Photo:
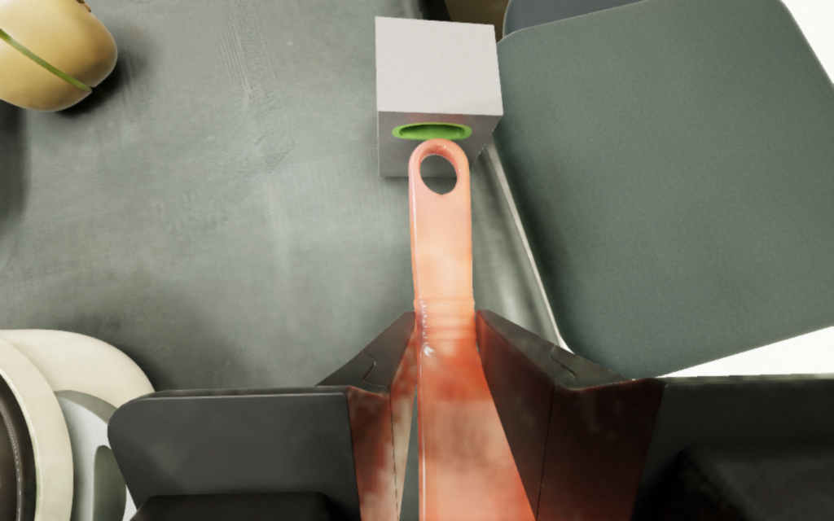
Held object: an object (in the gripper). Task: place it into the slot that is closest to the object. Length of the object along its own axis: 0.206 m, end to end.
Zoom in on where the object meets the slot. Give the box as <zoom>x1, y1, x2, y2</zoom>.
<zoom>280, 90, 590, 400</zoom>
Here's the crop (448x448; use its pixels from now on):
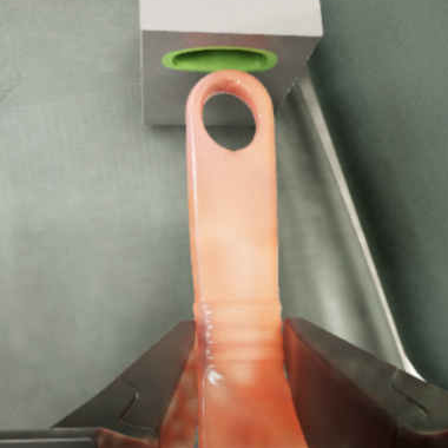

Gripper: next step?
Tilt the object's rear end 2° to the far side, pivoting on its leading end. Move the object 2 mm left and 4 mm to the near side. Then push it straight in.

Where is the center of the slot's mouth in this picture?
(220, 60)

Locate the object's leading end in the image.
(227, 74)

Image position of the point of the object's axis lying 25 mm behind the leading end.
(233, 156)

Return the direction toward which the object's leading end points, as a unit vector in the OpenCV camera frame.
[-0.05, -0.97, 0.22]

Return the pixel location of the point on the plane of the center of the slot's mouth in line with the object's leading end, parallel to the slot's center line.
(227, 67)
